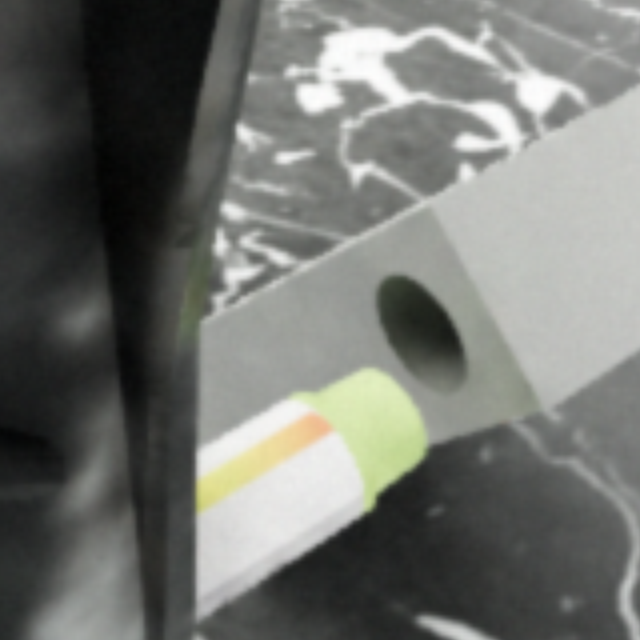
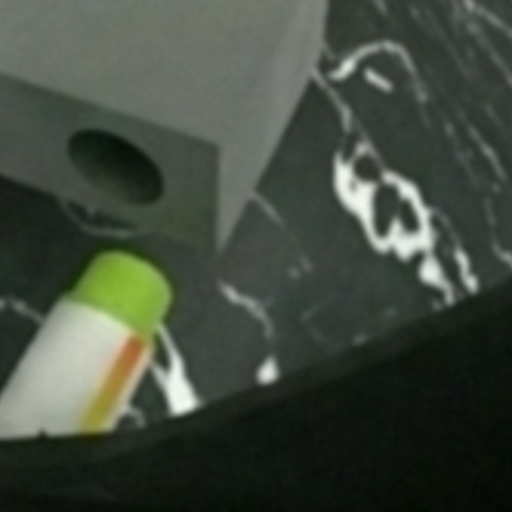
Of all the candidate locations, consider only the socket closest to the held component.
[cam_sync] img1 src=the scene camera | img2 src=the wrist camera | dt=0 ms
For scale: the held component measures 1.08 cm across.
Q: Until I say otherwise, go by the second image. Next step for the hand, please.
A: Move the held component 8 mm left and 1 mm toward the camera. Then push it straight in.

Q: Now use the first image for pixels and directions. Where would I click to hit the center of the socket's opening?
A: [421, 335]

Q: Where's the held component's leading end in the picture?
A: [393, 414]

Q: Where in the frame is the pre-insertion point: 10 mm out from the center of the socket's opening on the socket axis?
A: [329, 389]

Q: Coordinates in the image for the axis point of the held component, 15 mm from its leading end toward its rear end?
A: [241, 508]

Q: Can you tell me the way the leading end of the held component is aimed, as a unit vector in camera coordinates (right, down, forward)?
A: [0.66, -0.43, 0.62]

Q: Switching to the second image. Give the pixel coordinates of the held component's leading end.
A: [133, 277]

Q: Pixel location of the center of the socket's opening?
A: [115, 168]

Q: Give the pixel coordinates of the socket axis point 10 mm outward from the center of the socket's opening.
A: [70, 238]

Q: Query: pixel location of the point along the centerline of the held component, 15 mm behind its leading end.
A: [65, 397]

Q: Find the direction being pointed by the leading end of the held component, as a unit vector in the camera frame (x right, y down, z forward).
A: [0.45, -0.74, 0.50]

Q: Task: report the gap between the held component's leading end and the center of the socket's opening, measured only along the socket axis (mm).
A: 9 mm

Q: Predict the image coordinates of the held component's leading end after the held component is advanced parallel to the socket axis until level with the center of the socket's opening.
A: [172, 210]

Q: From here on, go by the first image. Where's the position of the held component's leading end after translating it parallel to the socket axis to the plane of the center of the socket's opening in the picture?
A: [479, 360]

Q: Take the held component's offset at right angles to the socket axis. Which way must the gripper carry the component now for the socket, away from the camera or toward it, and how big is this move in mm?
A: Away from the camera, 6 mm.

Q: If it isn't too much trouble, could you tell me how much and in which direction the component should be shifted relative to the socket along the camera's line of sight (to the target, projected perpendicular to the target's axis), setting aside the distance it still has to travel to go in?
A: 6 mm away from the camera
